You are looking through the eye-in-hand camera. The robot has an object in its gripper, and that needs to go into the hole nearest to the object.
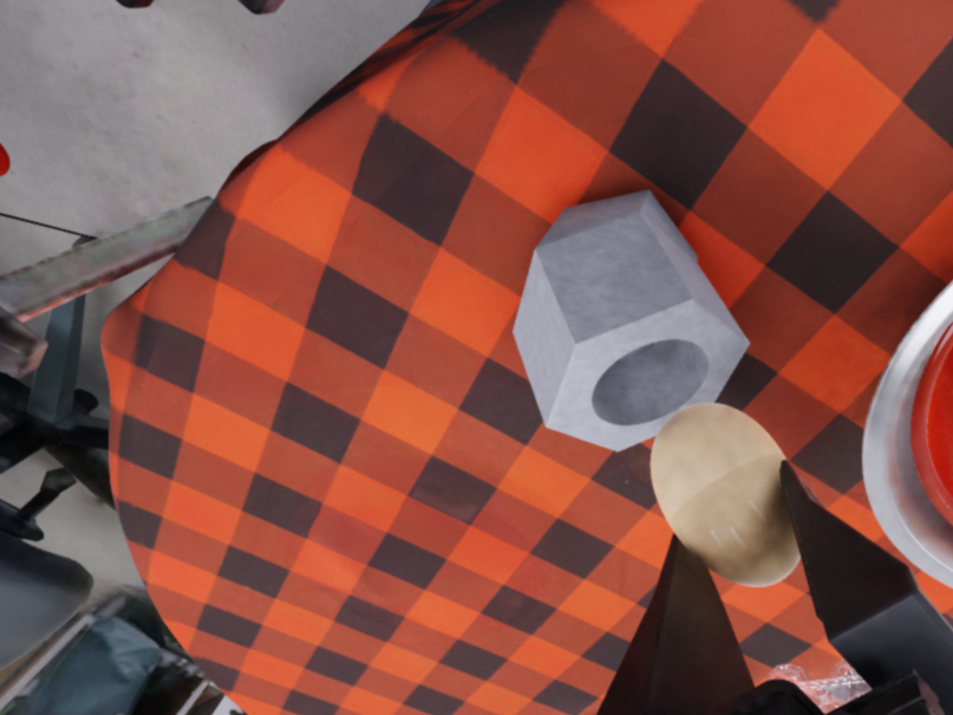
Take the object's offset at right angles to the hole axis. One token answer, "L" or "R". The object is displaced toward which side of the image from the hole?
R
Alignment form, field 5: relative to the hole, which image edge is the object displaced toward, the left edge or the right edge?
Right edge
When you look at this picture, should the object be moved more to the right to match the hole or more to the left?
left
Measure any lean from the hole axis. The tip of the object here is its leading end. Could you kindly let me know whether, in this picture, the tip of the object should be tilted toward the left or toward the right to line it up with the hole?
The tip should be tilted toward the right.
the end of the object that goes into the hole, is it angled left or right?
left
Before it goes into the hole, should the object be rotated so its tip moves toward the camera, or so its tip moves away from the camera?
It should be rotated so its tip moves away from the camera.
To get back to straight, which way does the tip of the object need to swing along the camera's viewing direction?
Away from the camera
